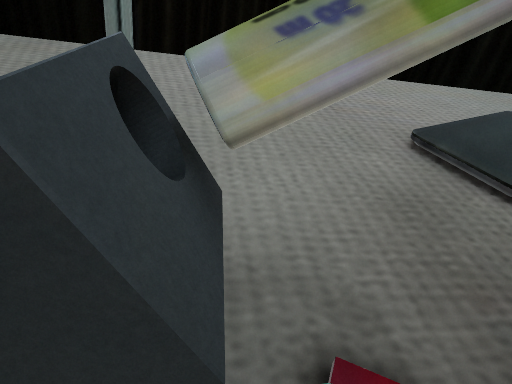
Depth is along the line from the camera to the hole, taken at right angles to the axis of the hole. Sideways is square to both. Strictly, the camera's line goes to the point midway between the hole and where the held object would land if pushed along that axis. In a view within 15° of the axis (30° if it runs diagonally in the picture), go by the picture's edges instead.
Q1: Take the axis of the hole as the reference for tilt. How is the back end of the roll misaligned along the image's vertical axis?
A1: Tilted down
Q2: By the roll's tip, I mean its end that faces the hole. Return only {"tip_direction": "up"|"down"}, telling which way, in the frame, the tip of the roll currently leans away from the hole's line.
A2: {"tip_direction": "up"}
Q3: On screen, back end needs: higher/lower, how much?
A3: Higher, 2°
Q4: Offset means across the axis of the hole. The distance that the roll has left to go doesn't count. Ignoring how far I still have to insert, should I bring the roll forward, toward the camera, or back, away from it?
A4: I should bring it forward.
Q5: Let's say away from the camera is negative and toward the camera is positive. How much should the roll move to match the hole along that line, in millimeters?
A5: +20 mm
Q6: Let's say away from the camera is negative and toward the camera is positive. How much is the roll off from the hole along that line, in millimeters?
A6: -20 mm
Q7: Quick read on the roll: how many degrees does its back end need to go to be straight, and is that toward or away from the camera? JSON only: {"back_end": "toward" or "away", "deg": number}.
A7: {"back_end": "toward", "deg": 6}
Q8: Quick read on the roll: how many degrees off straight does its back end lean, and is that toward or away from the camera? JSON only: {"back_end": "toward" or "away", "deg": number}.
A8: {"back_end": "away", "deg": 6}
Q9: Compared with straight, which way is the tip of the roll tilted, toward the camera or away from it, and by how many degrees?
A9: Toward the camera, 6°
